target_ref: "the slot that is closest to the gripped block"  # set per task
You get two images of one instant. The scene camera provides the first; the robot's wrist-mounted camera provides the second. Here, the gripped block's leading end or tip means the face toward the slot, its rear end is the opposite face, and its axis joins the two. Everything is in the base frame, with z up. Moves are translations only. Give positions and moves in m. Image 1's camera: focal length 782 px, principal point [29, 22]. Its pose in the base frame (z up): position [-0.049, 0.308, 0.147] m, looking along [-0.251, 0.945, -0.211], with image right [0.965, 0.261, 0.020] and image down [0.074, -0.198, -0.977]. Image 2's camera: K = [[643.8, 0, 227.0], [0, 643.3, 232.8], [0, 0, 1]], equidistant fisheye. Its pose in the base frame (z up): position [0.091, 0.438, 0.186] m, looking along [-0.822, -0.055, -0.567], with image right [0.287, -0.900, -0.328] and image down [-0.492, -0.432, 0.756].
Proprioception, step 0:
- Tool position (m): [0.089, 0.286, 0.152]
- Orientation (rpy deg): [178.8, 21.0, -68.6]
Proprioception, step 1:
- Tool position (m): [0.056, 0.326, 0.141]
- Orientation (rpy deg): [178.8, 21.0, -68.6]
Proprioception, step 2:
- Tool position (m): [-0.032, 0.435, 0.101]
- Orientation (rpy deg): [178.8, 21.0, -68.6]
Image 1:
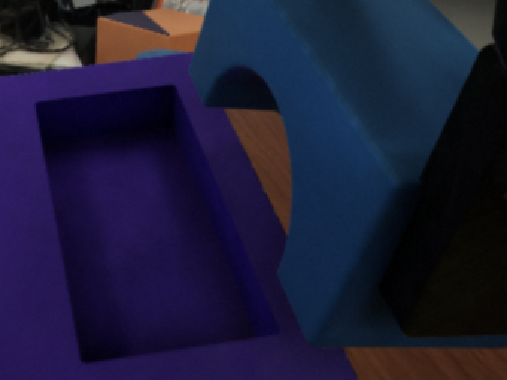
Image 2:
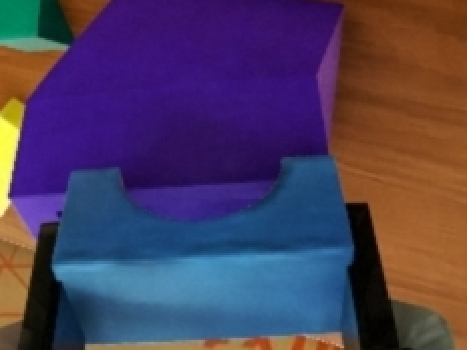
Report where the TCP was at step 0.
[0.089, 0.286, 0.152]
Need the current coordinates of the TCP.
[-0.032, 0.435, 0.101]
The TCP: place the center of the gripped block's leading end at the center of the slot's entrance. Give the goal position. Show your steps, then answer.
Now at [-0.032, 0.435, 0.101]
Move by [-0.030, 0.005, -0.008]
x: -0.032 - 0.030 = -0.062
y: 0.435 + 0.005 = 0.440
z: 0.101 - 0.008 = 0.093
Final answer: [-0.062, 0.440, 0.093]
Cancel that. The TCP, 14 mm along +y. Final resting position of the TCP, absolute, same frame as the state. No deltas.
[-0.032, 0.449, 0.101]
